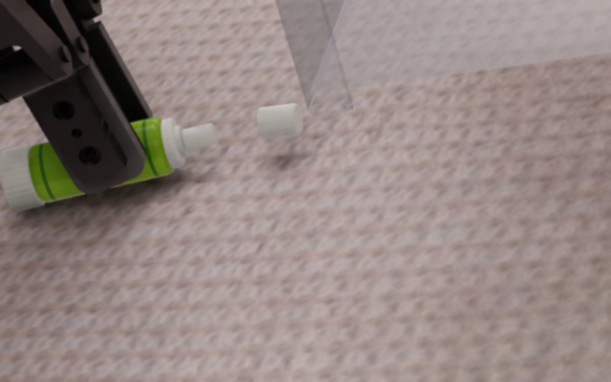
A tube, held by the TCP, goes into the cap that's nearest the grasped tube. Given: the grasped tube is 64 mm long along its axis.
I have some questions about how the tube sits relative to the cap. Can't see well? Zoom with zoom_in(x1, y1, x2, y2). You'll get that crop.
zoom_in(90, 20, 300, 230)
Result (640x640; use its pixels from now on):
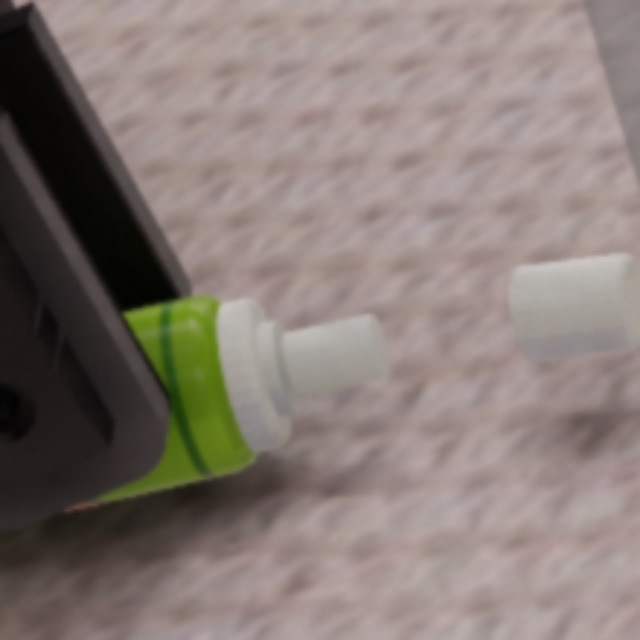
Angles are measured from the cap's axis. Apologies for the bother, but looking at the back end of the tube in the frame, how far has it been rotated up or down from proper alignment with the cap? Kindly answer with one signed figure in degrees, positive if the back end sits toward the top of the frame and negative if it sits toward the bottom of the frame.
-6°
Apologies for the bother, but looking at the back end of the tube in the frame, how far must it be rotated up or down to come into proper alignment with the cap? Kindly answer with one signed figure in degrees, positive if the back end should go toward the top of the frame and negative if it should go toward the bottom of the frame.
+6°
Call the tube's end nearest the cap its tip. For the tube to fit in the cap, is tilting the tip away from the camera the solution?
No
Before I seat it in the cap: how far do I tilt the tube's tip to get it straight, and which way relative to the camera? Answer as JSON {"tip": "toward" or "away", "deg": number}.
{"tip": "toward", "deg": 9}
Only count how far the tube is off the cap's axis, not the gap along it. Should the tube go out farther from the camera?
Yes
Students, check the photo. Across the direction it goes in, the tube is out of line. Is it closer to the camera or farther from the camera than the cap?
Closer
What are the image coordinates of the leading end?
[379, 345]
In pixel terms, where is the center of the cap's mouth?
[525, 313]
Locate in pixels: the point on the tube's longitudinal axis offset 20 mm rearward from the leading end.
[182, 391]
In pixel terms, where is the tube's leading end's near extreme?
[373, 346]
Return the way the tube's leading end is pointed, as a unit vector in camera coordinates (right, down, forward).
[0.96, -0.22, -0.15]
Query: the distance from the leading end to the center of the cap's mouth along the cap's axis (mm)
14.4 mm
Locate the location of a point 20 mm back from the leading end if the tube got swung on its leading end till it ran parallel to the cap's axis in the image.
[187, 369]
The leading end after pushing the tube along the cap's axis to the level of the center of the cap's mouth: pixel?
[520, 328]
